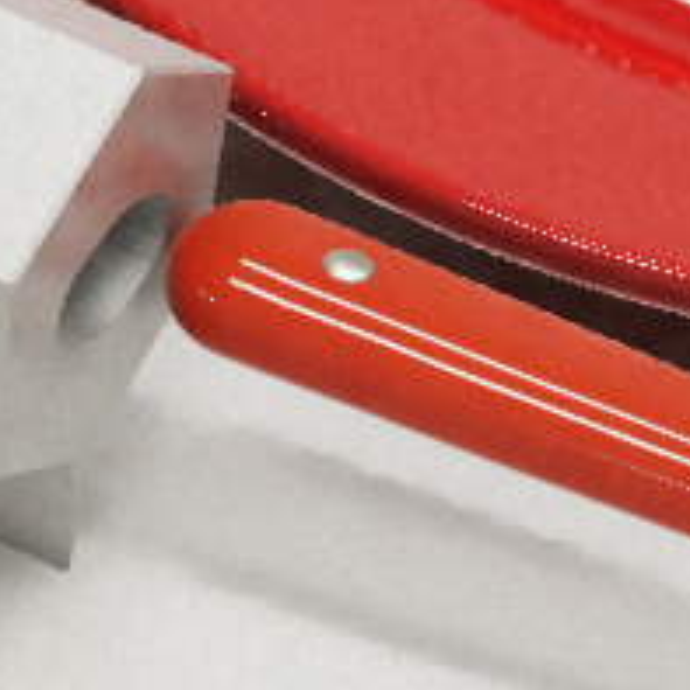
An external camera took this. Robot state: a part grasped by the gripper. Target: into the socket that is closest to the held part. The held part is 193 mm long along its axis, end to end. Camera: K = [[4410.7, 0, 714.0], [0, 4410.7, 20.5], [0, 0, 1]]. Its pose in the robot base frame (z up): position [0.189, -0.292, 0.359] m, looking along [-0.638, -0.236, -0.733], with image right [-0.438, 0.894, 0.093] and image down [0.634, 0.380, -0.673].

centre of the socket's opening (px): [114, 272]
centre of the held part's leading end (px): [172, 247]
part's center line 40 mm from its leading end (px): [564, 403]
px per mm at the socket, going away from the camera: 3.6
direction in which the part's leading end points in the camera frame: [-0.93, -0.36, 0.12]
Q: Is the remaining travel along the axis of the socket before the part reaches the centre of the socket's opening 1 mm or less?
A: yes
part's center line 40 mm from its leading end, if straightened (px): [550, 415]
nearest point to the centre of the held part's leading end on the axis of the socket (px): [117, 273]
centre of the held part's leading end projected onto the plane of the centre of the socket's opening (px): [169, 245]
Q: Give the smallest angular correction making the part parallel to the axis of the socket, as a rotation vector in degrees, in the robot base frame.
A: [4, 0, -5]
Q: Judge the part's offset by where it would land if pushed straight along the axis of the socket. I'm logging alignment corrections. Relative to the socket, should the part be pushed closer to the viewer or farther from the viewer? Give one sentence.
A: It should be pushed closer to the viewer.
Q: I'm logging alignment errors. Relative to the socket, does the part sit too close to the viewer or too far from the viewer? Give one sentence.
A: It sits too far from the viewer.
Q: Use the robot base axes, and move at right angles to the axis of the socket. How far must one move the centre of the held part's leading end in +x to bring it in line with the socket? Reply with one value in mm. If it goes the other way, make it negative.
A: 10
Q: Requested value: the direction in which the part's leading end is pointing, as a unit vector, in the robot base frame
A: [0.10, -0.99, 0.06]
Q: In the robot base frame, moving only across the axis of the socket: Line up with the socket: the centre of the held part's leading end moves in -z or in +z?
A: +z
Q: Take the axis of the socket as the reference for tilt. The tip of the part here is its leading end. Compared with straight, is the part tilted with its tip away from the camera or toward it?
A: It's tilted with its tip toward the camera.
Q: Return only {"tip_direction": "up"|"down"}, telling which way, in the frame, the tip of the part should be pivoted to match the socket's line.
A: {"tip_direction": "up"}
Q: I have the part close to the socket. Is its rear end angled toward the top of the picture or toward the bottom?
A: Top
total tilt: 6°
